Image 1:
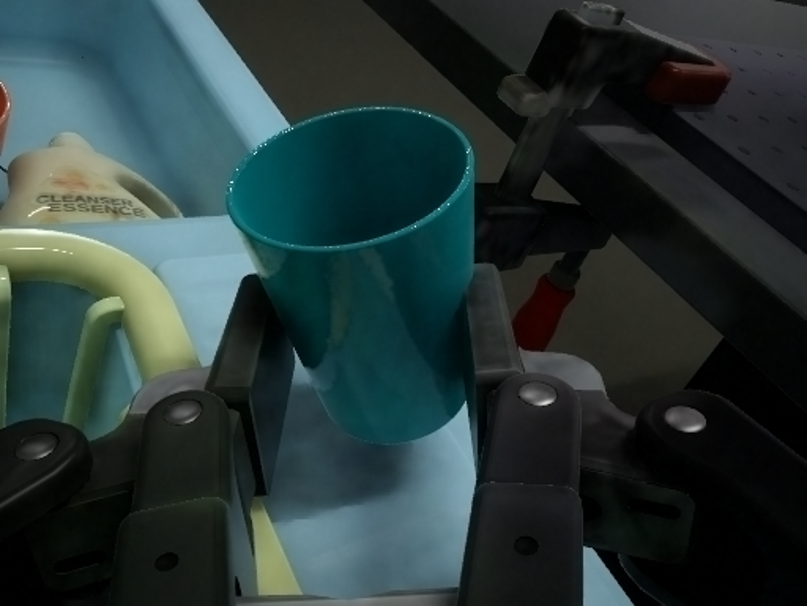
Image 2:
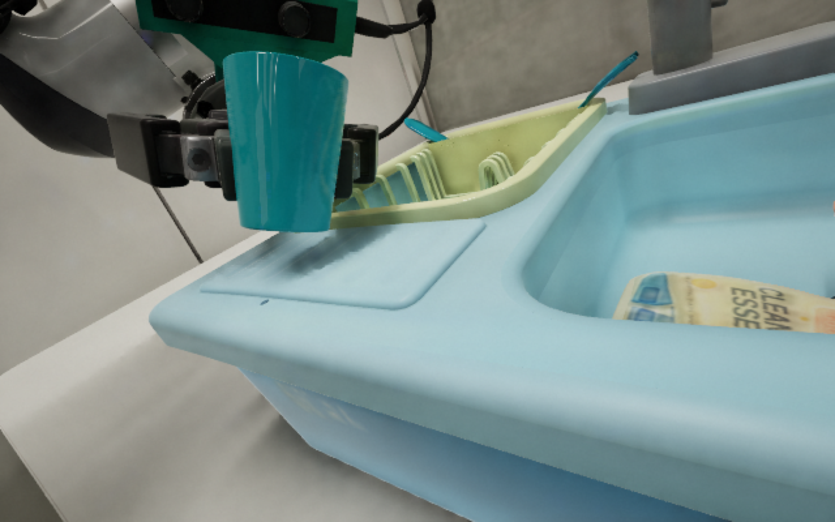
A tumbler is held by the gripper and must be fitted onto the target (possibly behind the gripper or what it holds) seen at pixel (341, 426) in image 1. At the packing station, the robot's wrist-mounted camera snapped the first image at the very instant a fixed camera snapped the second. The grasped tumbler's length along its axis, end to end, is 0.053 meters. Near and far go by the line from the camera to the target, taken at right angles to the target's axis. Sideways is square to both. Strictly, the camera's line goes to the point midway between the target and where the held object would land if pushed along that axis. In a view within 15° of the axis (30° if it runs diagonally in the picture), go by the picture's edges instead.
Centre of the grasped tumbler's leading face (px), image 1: [396, 385]
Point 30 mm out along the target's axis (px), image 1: [383, 325]
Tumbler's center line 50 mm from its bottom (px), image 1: [351, 186]
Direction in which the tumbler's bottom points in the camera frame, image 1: [0.14, 0.73, 0.67]
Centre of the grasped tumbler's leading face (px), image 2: [286, 228]
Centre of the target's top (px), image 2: [322, 254]
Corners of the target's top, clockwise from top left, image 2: [192, 286], [285, 233], [491, 211], [403, 300]
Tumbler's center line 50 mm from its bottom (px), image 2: [288, 84]
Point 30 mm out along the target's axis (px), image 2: [287, 180]
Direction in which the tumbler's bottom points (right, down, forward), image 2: [-0.07, 0.99, 0.14]
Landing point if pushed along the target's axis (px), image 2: [303, 263]
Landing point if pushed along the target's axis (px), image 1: [376, 431]
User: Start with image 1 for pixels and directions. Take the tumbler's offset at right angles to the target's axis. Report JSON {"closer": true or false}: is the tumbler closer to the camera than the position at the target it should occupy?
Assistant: {"closer": false}
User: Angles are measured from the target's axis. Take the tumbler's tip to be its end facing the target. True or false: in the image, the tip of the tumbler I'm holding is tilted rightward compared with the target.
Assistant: True
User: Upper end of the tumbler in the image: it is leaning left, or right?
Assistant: left
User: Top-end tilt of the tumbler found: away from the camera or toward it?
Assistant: The top end is tilted 12° toward the camera.
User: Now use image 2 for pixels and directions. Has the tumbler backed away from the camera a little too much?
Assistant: No
